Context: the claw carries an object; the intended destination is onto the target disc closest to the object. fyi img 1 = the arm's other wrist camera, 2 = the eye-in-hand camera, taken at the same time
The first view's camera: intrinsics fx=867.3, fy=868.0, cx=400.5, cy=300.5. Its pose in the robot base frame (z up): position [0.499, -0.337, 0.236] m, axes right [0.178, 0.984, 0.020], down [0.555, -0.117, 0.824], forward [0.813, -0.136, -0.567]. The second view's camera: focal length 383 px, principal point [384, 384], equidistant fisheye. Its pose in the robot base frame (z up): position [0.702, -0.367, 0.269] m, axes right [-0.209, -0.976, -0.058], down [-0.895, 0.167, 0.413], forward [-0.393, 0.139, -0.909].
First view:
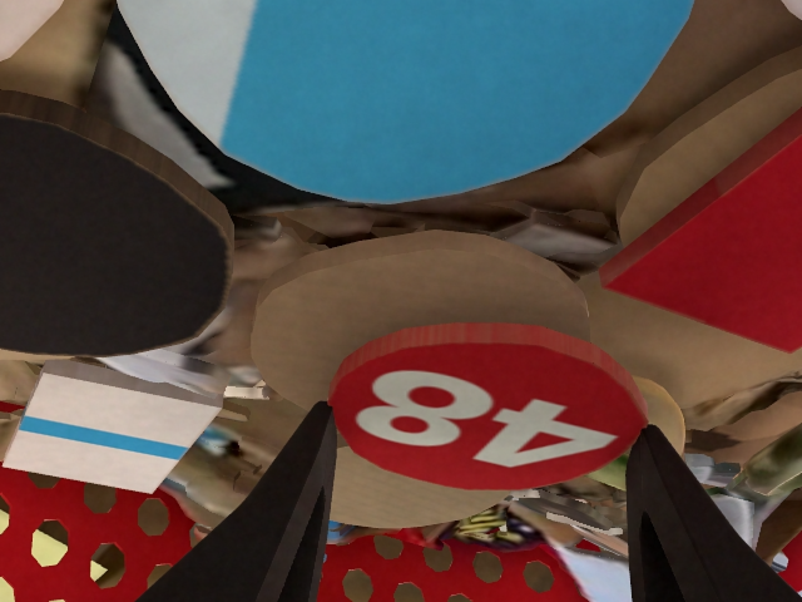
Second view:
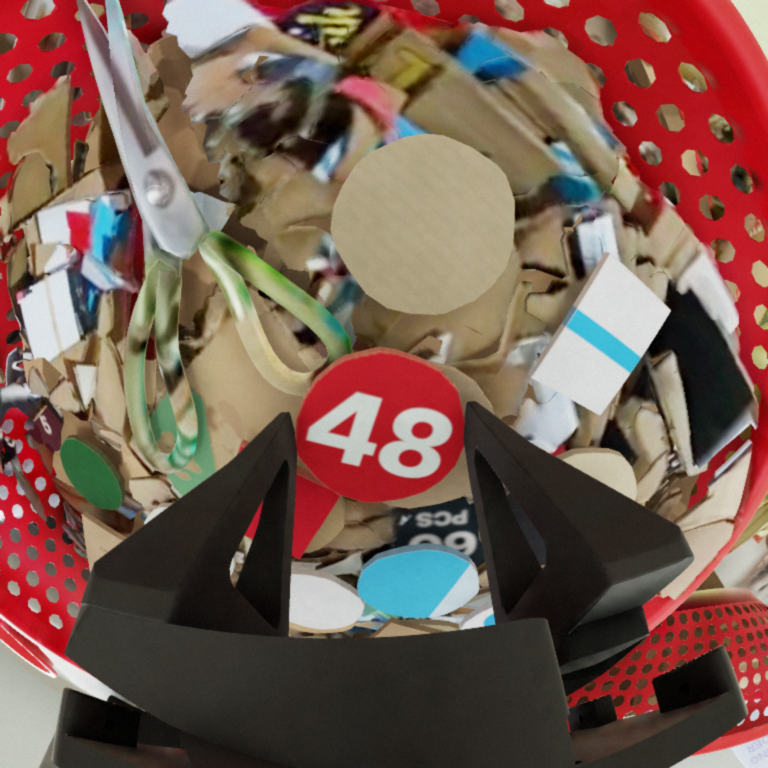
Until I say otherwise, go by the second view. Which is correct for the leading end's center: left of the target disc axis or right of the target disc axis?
left
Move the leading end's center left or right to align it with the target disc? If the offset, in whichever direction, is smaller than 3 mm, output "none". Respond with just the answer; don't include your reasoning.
right
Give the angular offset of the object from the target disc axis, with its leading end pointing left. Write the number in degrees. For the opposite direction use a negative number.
6
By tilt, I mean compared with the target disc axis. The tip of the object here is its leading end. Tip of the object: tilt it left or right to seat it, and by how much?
Right by 6°
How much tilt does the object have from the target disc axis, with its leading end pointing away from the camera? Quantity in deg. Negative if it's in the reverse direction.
0
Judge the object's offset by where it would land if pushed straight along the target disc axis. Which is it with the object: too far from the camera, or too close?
Too close to the camera, 8.5 mm.
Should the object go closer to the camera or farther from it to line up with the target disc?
Farther
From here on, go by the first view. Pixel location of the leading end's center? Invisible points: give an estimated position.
[485, 409]
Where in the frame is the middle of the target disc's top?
[416, 356]
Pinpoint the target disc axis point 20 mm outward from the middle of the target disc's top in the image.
[420, 461]
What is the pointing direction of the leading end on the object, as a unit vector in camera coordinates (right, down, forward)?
[0.08, -0.81, 0.58]
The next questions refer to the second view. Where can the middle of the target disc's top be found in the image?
[417, 444]
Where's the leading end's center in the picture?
[379, 430]
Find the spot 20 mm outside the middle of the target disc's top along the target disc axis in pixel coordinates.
[418, 480]
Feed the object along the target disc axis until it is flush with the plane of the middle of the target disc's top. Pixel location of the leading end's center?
[380, 421]
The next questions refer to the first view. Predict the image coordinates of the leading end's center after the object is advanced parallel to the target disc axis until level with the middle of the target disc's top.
[482, 380]
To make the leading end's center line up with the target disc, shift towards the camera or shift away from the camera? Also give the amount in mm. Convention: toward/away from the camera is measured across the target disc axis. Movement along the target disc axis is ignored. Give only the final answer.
towards, 10.1 mm
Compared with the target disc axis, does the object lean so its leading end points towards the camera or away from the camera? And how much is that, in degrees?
away, 1 degree
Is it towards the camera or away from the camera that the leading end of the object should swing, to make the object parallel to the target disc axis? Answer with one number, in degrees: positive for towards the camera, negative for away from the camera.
1
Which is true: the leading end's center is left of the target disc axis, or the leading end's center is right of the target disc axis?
right
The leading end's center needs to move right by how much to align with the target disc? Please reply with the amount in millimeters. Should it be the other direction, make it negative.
-11.6
